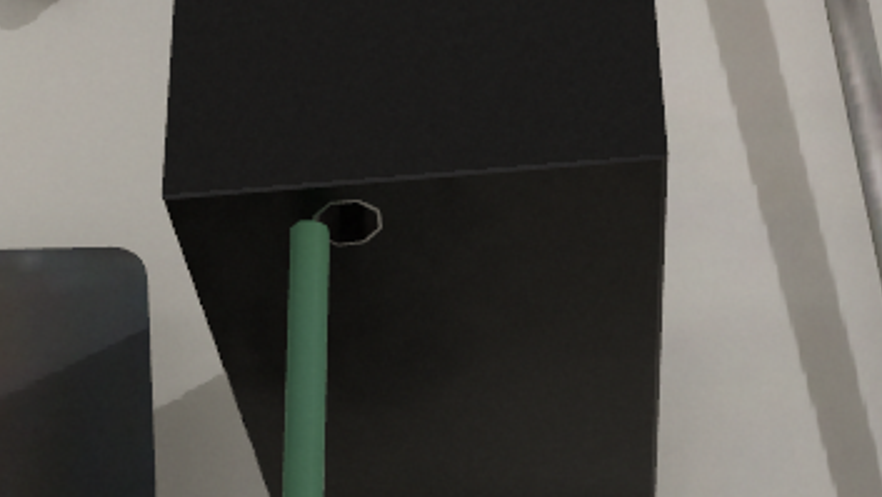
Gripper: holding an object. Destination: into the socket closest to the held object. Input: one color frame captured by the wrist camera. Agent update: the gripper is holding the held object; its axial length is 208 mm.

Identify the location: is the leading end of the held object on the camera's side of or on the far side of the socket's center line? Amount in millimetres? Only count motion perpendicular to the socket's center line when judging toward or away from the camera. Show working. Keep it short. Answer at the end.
Leading end at (310, 230), socket at (348, 223)
Gap along the axis ≈ 2.4 mm
Pushed straight in, it lands at (310, 213)
Its miss has a component of 9.4 px towards the camera
Scale that way ≈ 4.92 px/mm
Offset = 9.4 / 4.92 = 1.9 mm
=> camera's side, 1.9 mm

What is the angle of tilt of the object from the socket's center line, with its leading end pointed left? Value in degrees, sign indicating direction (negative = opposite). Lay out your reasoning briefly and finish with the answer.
Leading end at (310, 230)
20 mm back along its center line: (306, 384)
If it were straight, that would be at (307, 376)
The difference has a component of 1.6 px left
At about 8.8 px/mm, that's 1.6 / 8.8 = 0.2 mm
Its tail end leans asin(0.2 / 20) = 1° that way, so its leading end points right
=> -1

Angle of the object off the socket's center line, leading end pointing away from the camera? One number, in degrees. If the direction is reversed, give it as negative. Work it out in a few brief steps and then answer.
If it were straight, the object would be seen about 55° from end-on
It's seen about 60° from end-on
Its tail end leans 60 - 55 = 5° away from the camera, so its leading end points towards the camera
=> -5

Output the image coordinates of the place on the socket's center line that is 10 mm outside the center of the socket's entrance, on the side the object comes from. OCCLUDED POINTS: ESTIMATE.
(347, 293)

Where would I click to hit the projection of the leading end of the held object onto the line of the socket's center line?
(347, 240)
